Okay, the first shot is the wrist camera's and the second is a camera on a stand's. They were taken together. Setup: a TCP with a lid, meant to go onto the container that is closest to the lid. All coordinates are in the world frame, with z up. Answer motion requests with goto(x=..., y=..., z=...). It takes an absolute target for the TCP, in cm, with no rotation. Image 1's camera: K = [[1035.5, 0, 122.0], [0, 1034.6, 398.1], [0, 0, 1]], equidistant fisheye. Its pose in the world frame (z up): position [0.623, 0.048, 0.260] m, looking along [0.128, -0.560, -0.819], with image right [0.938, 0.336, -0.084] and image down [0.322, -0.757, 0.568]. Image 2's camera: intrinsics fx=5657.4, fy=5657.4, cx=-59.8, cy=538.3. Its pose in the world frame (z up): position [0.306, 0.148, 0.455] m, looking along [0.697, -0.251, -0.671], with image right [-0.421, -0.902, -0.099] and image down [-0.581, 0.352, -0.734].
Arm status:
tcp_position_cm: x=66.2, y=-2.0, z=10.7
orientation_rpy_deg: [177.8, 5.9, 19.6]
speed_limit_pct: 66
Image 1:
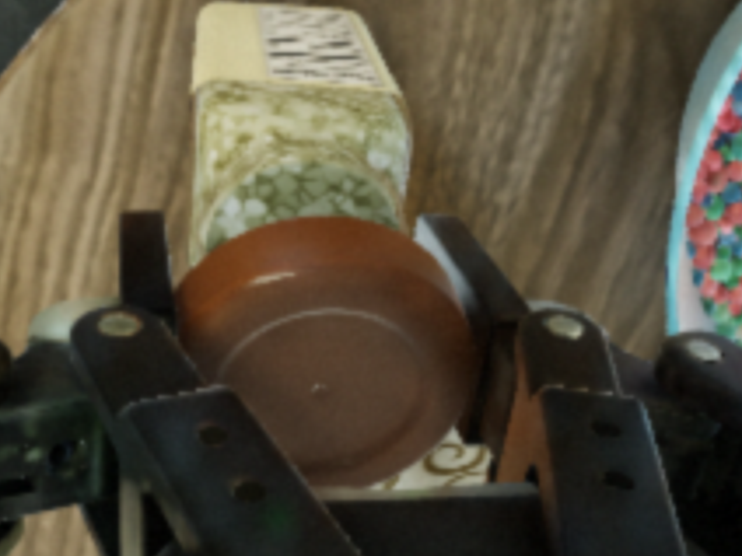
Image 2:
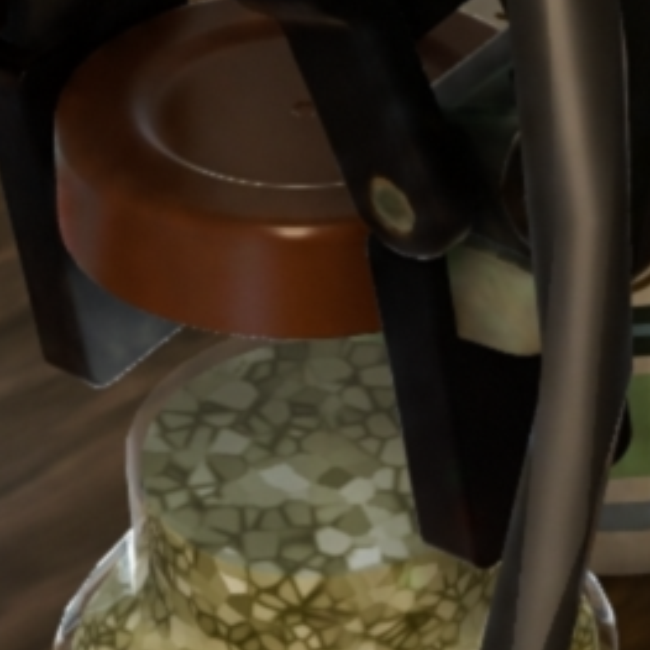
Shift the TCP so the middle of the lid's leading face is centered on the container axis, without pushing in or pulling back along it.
goto(x=66.3, y=-2.0, z=10.7)
